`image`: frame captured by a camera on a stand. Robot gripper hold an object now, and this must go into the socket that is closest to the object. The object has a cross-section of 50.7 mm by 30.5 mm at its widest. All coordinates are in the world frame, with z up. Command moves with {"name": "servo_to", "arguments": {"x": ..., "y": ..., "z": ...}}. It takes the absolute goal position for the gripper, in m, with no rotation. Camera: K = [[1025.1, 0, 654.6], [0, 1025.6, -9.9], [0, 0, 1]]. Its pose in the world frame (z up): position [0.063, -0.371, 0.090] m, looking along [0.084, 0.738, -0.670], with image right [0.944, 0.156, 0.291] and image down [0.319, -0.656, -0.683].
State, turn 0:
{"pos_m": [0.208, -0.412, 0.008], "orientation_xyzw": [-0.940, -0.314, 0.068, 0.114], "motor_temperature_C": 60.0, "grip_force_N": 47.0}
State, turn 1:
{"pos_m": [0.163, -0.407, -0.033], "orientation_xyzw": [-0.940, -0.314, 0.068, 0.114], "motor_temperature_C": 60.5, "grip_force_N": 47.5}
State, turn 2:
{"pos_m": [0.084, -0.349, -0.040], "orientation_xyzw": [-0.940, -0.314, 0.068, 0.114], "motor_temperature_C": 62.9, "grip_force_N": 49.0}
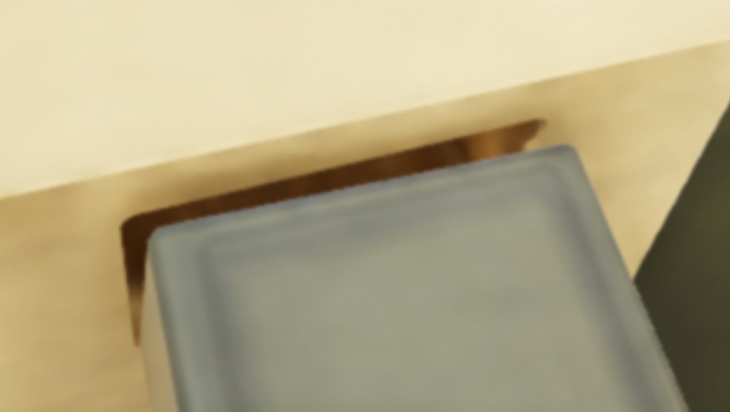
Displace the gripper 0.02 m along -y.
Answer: {"name": "servo_to", "arguments": {"x": 0.084, "y": -0.369, "z": -0.040}}
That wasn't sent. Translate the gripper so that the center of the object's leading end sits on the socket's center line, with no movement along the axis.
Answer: {"name": "servo_to", "arguments": {"x": 0.084, "y": -0.349, "z": -0.047}}
